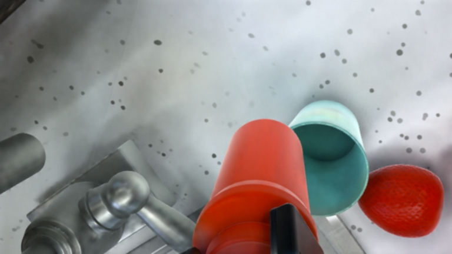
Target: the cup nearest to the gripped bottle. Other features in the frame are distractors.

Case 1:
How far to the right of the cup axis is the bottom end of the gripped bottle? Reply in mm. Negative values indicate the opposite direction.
-23.9
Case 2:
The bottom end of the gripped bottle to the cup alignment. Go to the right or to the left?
Right
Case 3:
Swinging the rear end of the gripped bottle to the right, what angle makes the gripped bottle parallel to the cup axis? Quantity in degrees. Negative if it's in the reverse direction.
-8
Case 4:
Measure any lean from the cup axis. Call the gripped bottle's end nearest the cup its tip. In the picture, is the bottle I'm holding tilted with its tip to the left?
Yes
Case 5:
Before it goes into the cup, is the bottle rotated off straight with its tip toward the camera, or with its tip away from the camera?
It's rotated with its tip toward the camera.
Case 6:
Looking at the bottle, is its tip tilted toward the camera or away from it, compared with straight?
toward
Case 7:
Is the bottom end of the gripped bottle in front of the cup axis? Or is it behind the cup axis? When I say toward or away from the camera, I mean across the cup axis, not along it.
In front
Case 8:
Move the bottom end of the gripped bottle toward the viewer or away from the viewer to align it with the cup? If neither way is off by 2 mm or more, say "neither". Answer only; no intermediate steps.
Away
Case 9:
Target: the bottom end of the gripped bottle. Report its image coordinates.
(265, 152)
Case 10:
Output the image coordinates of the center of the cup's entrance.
(316, 170)
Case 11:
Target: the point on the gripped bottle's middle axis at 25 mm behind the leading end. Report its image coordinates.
(262, 177)
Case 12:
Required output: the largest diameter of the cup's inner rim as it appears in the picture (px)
99 px
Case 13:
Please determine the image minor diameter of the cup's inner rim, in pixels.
90 px
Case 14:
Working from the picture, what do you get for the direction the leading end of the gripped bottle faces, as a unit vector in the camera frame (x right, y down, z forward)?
[0.11, -0.34, 0.93]
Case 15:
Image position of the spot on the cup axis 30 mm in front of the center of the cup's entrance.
(310, 195)
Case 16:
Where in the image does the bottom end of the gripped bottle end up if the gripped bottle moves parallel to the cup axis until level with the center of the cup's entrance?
(275, 133)
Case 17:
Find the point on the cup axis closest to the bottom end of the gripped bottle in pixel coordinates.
(310, 194)
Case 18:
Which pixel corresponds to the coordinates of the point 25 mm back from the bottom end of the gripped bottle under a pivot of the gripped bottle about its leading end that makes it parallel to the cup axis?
(254, 173)
